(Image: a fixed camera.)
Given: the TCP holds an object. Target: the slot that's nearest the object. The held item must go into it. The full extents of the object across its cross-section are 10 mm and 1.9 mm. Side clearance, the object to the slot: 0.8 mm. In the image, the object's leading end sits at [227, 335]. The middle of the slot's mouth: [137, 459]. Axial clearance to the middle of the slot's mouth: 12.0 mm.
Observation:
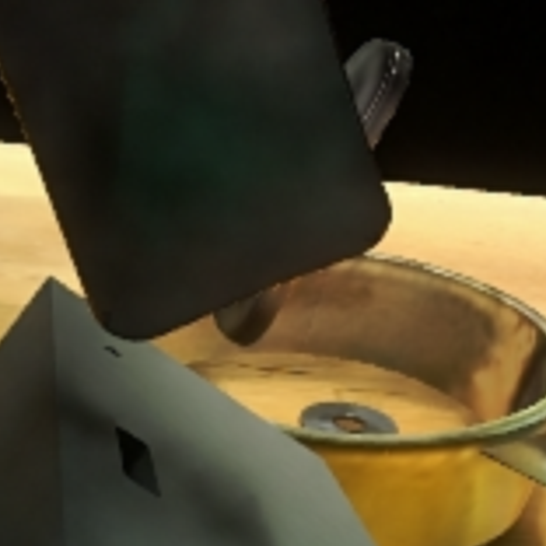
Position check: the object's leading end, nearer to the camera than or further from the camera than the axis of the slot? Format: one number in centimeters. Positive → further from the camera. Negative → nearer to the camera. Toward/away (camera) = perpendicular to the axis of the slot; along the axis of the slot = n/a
-0.02
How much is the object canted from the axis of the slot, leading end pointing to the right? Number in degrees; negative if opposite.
7
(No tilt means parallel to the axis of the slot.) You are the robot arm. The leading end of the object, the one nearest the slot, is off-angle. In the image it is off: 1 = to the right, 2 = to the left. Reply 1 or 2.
1
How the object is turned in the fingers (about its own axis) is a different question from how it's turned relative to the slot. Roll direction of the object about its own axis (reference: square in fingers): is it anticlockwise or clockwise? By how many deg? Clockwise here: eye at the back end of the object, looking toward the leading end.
3 degrees anticlockwise
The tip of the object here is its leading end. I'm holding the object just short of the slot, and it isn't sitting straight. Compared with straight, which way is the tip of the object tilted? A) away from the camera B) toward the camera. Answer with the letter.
A
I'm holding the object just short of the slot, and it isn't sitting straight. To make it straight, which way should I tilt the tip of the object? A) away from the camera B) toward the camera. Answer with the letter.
B
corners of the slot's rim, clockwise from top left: [114, 423], [148, 445], [162, 499], [124, 476]
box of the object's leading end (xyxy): [205, 314, 250, 358]
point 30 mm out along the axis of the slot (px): [368, 151]
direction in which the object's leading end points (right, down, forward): [-0.49, 0.87, 0.07]
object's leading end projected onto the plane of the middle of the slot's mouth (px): [135, 458]
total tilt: 8 degrees
